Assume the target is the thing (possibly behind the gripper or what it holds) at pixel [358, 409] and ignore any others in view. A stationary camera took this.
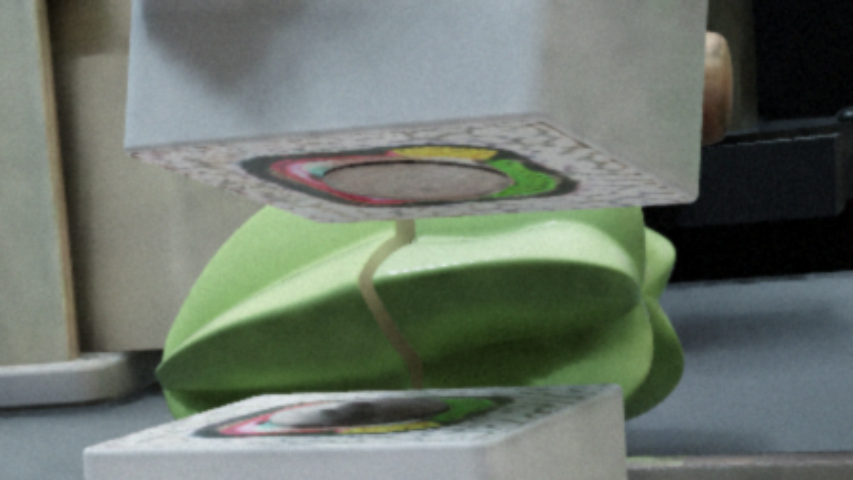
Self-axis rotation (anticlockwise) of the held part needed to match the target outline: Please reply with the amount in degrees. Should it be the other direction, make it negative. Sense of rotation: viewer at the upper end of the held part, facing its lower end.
3
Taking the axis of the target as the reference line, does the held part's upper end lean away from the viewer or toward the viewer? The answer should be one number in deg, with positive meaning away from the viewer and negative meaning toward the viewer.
12
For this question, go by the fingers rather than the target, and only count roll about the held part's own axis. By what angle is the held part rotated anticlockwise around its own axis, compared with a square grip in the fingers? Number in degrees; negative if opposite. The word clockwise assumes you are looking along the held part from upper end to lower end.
6
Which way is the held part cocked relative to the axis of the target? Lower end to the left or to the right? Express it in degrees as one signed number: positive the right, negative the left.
-7
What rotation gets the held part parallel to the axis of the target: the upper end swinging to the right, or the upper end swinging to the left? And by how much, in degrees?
Left, 7°
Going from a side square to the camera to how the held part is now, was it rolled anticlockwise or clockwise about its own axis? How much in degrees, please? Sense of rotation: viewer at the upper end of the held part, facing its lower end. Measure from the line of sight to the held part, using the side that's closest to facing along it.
Clockwise, 26°
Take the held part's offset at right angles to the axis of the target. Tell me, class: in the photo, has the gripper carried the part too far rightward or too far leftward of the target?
It has carried it too far rightward.
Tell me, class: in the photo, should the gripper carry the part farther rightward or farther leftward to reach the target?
It should carry it farther leftward.
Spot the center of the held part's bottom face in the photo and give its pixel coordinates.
(415, 184)
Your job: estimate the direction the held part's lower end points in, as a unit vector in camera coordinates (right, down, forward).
[-0.06, 1.00, -0.02]
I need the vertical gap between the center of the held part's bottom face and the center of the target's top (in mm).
19.2 mm
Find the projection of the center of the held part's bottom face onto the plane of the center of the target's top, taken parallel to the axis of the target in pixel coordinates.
(429, 407)
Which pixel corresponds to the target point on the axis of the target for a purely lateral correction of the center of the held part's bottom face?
(342, 190)
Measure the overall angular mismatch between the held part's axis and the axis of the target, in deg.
14°
